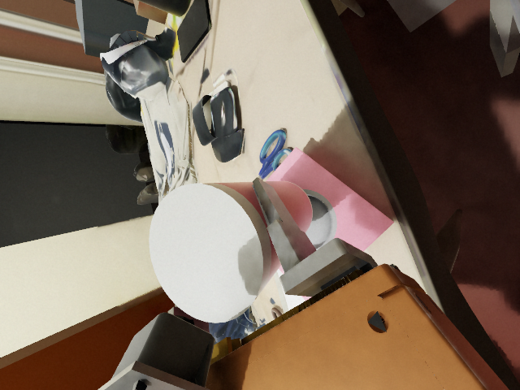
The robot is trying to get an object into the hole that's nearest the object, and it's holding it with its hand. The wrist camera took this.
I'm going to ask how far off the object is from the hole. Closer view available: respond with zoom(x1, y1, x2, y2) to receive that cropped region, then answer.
zoom(170, 120, 370, 320)
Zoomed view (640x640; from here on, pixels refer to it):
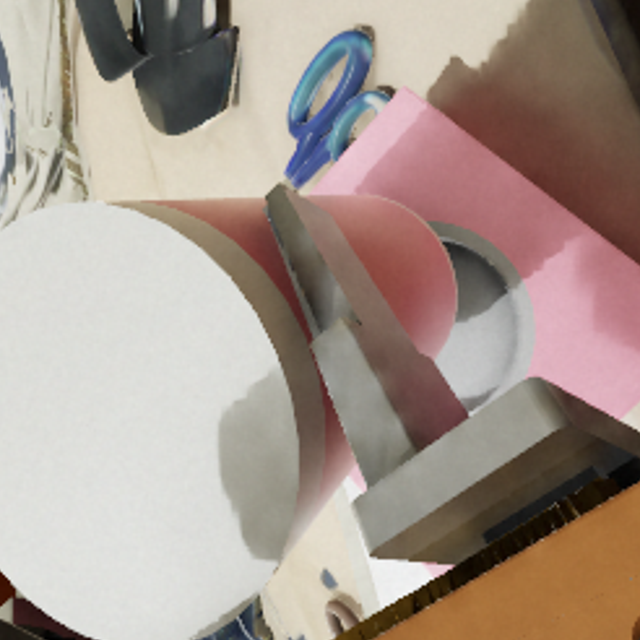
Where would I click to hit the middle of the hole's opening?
[420, 326]
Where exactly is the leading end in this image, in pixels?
[357, 292]
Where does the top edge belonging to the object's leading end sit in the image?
[377, 195]
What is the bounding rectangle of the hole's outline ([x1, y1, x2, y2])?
[333, 235, 518, 422]
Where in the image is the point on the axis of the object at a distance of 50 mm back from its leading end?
[313, 314]
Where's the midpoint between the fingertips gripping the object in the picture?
[165, 337]
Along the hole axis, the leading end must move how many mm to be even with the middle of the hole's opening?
Can't tell exactly from nearly end-on: about 21 to 51 mm. A look from the side would settle it.
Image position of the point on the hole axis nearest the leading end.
[401, 321]
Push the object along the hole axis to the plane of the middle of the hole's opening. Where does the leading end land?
[380, 299]
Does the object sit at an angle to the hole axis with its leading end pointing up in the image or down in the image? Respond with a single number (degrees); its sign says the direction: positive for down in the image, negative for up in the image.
-14
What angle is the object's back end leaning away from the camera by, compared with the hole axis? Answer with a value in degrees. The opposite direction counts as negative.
-5
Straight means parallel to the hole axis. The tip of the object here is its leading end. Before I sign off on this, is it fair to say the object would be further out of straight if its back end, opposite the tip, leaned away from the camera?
No
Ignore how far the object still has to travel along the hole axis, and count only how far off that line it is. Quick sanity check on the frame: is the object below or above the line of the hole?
Above
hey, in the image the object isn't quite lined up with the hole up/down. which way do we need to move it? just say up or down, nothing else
down
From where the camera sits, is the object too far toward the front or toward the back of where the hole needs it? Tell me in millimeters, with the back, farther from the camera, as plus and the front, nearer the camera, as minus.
+20.7 mm
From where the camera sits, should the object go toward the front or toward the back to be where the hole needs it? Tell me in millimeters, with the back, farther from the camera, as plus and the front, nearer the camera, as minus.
-20.7 mm
